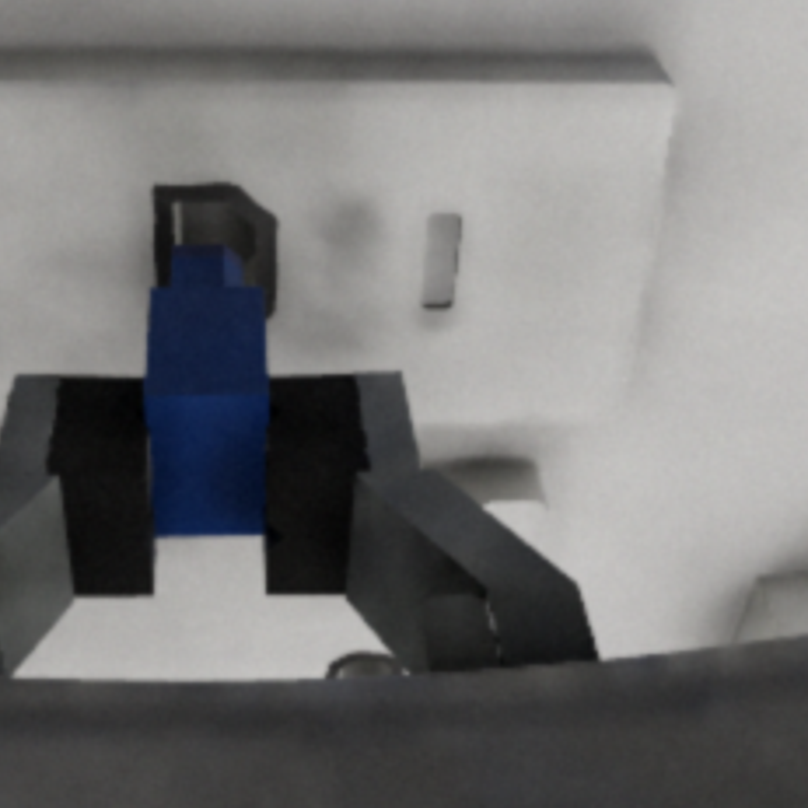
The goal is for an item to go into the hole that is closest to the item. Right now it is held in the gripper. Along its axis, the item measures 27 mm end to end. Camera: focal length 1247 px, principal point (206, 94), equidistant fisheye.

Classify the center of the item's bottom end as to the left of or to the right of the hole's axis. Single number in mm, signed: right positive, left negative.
0
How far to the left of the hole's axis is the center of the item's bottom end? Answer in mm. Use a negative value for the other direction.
0
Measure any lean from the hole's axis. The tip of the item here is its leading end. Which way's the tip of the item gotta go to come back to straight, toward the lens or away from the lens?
Away
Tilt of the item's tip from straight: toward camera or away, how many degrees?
Toward, 4°
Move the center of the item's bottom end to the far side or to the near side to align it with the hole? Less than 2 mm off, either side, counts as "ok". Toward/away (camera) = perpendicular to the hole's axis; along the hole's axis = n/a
ok
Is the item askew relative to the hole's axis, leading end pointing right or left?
left
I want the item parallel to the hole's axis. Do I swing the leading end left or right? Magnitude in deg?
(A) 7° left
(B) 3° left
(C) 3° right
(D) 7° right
C
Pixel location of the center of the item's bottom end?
(208, 301)
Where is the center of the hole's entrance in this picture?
(215, 267)
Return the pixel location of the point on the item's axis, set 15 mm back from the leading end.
(208, 389)
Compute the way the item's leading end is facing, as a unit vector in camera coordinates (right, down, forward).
[0.00, -0.50, 0.87]
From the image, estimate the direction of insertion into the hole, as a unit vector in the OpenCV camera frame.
[0.04, -0.43, 0.90]
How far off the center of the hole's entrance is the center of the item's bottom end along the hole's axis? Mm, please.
7 mm
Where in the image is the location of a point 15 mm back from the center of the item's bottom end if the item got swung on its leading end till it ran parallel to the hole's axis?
(203, 381)
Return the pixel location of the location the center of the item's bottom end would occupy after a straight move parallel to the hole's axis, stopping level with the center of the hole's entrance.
(211, 268)
